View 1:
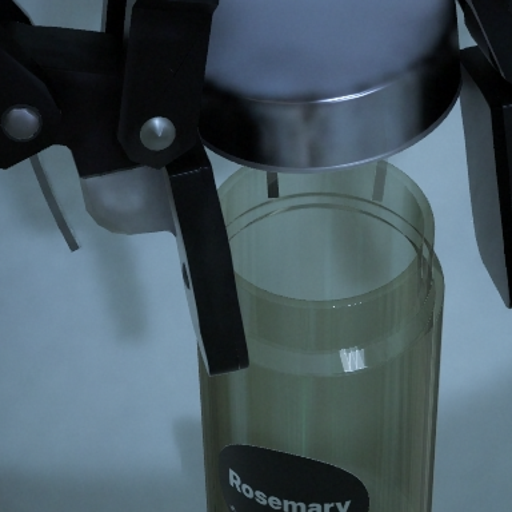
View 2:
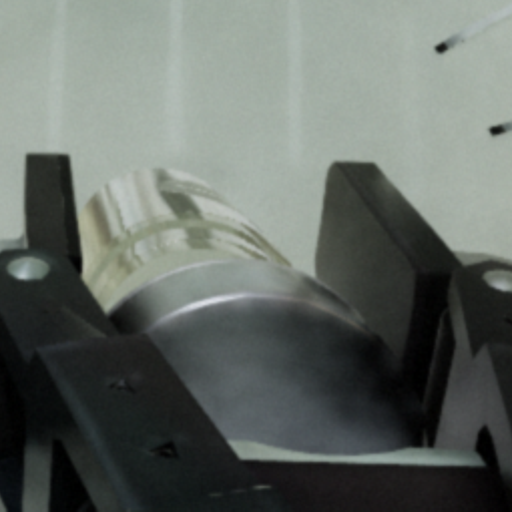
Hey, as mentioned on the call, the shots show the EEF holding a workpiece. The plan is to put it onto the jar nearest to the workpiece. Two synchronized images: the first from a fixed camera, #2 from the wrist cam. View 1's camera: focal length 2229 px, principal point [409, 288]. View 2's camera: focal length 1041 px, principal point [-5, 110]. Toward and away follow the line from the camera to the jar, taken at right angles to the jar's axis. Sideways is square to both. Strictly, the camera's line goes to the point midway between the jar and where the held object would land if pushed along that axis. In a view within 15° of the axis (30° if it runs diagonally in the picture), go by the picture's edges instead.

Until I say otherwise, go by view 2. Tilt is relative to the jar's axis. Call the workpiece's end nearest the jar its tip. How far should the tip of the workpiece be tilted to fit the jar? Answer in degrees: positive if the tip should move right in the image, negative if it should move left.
+2°
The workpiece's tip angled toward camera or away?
toward
